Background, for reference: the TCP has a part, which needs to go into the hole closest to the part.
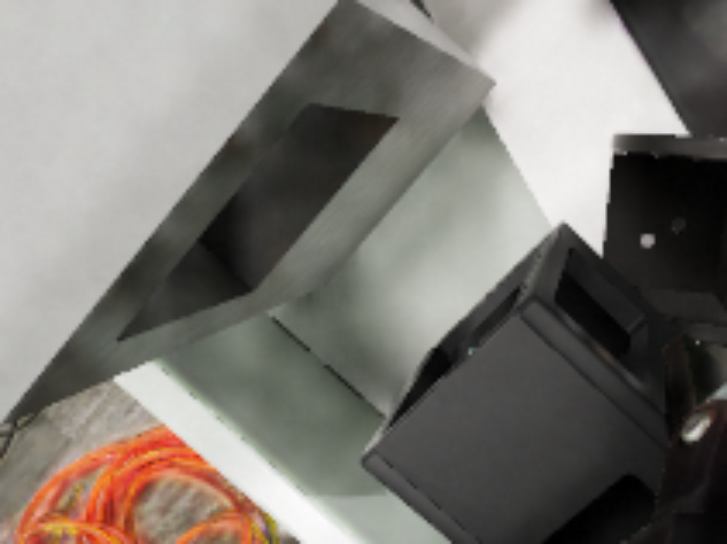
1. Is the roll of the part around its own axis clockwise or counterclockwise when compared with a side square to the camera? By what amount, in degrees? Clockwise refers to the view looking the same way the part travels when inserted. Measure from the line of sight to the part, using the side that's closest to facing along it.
25° counterclockwise

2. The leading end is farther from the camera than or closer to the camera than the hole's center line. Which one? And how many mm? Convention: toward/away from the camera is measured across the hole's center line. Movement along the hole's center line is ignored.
Hard to tell from this view: probably between 7 mm farther and 17 mm farther. A closer look or another angle would help.

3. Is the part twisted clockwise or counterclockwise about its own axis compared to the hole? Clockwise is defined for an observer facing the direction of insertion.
counterclockwise

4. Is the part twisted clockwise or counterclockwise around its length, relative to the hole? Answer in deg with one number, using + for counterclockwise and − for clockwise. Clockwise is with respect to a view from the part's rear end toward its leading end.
9

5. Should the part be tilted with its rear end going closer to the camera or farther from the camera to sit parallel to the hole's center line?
closer

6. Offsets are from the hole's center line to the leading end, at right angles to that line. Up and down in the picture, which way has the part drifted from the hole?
Up

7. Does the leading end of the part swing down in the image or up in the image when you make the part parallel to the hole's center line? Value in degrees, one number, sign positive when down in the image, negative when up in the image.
0

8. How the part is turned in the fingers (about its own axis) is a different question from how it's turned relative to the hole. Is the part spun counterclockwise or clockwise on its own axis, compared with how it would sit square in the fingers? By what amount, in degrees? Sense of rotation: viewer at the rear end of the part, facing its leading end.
1° counterclockwise
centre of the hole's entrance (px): (276, 215)
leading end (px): (468, 329)
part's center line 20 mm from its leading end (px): (545, 399)
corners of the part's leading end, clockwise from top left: (424, 354), (563, 217), (532, 293), (355, 464)
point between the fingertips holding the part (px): (618, 446)
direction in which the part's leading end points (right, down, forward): [-0.72, -0.68, -0.15]

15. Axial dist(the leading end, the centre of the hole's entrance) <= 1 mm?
no
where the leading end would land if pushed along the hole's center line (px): (316, 192)
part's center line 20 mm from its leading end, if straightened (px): (547, 400)
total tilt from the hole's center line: 7°
